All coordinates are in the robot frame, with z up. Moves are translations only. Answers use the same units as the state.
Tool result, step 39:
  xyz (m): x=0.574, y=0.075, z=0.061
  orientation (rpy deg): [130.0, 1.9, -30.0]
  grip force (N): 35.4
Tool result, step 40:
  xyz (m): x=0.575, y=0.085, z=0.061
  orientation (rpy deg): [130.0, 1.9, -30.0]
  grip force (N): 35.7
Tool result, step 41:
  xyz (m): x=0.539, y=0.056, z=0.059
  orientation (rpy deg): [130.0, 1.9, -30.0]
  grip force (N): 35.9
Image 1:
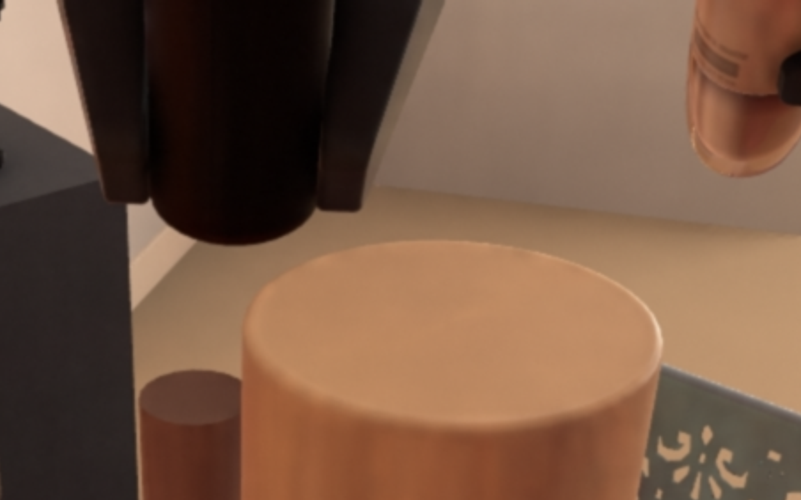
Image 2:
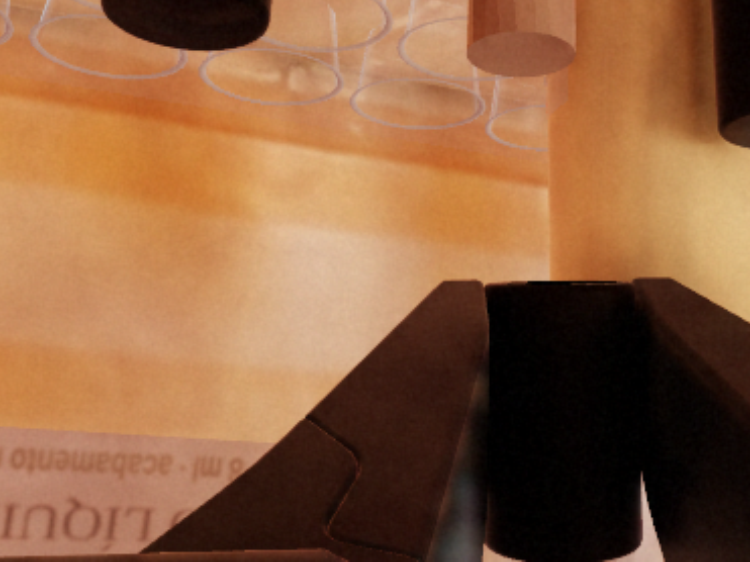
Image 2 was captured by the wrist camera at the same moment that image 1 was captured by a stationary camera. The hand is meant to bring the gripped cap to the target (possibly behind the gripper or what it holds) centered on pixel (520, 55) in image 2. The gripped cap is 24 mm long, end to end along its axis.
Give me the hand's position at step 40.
x=0.575, y=0.085, z=0.061
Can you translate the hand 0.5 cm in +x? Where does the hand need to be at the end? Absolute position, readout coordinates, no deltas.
x=0.544, y=0.056, z=0.059
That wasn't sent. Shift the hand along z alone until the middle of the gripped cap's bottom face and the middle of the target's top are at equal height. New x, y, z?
x=0.539, y=0.056, z=0.037
